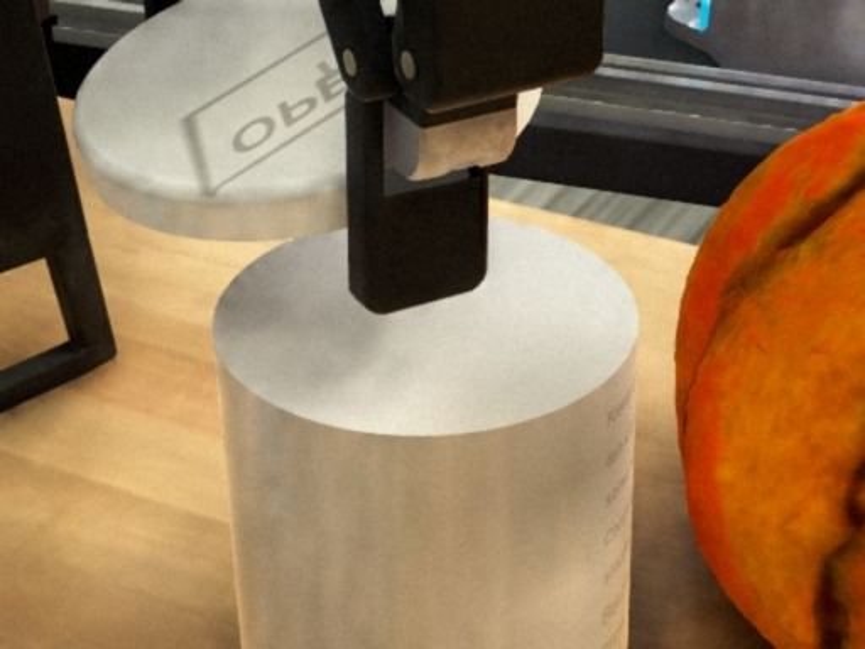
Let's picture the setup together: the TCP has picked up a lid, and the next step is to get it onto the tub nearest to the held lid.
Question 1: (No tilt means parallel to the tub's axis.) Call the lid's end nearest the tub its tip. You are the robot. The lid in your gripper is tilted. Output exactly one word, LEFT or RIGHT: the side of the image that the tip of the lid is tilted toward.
RIGHT

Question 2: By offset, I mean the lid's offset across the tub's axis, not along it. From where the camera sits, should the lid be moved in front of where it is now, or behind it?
in front

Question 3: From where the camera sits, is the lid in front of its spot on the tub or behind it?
behind

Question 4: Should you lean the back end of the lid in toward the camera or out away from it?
away

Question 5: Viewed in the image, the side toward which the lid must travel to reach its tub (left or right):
Right

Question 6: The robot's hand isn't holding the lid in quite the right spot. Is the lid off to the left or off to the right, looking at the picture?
It's off to the left.
